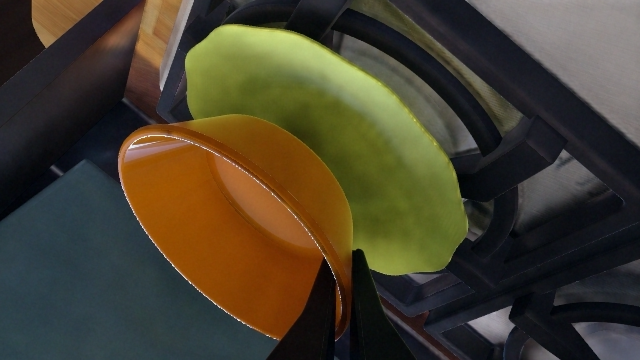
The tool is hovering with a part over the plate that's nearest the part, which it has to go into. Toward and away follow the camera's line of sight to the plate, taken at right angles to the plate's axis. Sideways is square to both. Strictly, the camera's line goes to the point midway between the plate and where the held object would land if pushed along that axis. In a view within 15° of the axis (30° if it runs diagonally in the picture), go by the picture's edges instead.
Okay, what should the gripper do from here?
Swing the part's tail end 2° to the right and 3° away from the viewer, pivoting on its leading end. Shift the part 0.0036 m to the right and 0.0030 m toward the viewer. Then push it straight in.
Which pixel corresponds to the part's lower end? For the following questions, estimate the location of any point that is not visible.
(279, 185)
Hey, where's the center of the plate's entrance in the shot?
(311, 164)
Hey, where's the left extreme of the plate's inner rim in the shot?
(207, 81)
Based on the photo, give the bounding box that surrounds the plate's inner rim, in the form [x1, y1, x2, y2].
[205, 57, 430, 253]
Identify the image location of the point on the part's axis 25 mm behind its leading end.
(229, 242)
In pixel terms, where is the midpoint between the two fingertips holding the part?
(345, 266)
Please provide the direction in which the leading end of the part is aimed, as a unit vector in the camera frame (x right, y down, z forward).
[0.54, -0.63, 0.56]
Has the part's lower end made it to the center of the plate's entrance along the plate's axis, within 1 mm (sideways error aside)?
no
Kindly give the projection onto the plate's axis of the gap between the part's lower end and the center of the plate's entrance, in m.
0.0109 m
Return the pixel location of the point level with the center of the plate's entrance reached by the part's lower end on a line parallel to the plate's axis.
(299, 161)
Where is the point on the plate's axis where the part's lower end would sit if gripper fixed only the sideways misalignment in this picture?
(292, 189)
